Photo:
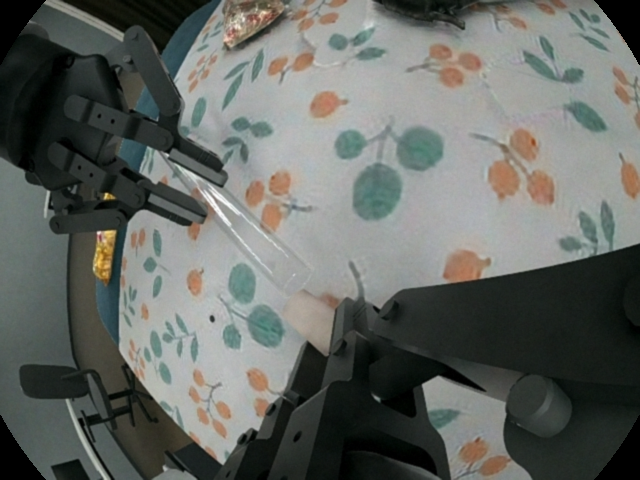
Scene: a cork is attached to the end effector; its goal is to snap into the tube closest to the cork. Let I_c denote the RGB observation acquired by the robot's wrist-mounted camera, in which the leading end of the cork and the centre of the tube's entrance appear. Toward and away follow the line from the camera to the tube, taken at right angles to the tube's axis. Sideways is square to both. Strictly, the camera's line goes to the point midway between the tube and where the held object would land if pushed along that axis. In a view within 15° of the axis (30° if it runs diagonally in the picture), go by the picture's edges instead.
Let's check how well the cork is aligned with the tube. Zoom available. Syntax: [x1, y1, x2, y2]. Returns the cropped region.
[230, 260, 330, 360]
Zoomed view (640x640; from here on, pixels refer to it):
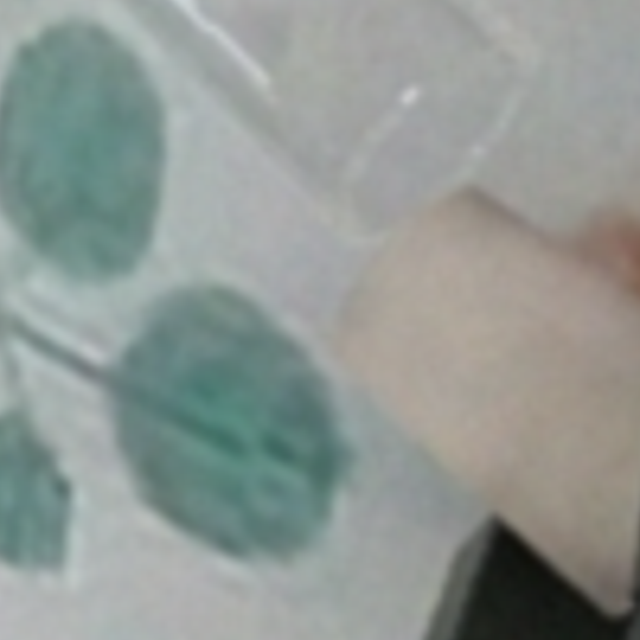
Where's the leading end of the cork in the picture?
(404, 272)
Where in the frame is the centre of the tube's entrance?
(440, 144)
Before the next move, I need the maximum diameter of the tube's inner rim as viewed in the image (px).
239
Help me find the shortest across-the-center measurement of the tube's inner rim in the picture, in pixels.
81
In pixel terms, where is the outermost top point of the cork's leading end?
(475, 184)
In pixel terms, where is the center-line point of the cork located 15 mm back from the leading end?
(568, 403)
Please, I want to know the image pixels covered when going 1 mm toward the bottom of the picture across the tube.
13.9
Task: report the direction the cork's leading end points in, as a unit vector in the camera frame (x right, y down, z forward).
[-0.77, -0.53, 0.36]
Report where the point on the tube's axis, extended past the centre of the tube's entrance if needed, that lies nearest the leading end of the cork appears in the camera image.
(485, 186)
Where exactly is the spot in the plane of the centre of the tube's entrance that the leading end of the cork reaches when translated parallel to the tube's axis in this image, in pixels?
(360, 229)
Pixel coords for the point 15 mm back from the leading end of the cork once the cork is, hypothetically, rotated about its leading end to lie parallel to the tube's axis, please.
(554, 417)
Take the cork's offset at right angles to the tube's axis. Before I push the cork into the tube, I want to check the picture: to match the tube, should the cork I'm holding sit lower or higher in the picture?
higher
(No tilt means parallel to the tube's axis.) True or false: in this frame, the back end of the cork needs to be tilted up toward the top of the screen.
False
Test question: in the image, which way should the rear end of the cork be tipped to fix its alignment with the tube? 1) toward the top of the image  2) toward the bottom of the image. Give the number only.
2
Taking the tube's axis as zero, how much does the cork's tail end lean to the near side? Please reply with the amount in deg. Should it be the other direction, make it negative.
0
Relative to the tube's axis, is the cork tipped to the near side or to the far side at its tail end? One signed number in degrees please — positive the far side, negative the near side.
0
